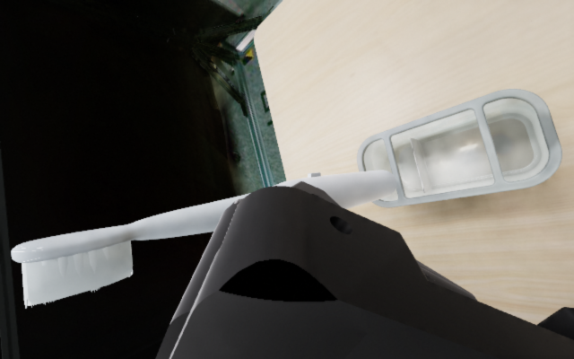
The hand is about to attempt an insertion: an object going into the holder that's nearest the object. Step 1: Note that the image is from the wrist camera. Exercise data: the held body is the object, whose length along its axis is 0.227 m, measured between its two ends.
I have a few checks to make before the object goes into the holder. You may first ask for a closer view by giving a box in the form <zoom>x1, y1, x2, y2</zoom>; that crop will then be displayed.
<zoom>340, 100, 500, 260</zoom>
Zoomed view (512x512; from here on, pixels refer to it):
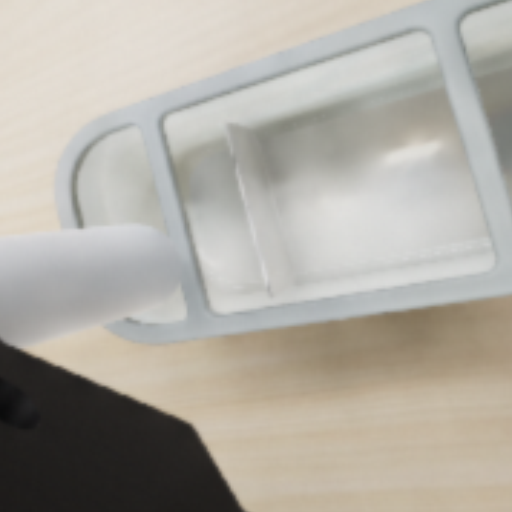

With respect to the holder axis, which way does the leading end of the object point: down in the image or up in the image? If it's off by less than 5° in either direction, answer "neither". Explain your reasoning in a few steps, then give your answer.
Leading end at (139, 267)
50 mm back along its center line: (59, 282)
If it were straight, that would be at (58, 284)
The difference has a component of 1.4 px up in the image
At about 4.2 px/mm, that's 1.4 / 4.2 = 0.3 mm
Its rear end leans asin(0.3 / 50) = 0° that way
=> neither

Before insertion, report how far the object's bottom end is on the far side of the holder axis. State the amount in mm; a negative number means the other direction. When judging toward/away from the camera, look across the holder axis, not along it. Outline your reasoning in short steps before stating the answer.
Leading end at (139, 267), holder at (120, 230)
Gap along the axis ≈ 31.6 mm
Pushed straight in, it lands at (178, 258)
Its miss has a component of 51.6 px closer to the camera
Scale that way ≈ 3.14 px/mm
Offset = 51.6 / 3.14 = 16.4 mm
=> -16.4
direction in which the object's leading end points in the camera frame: [0.67, -0.06, 0.74]
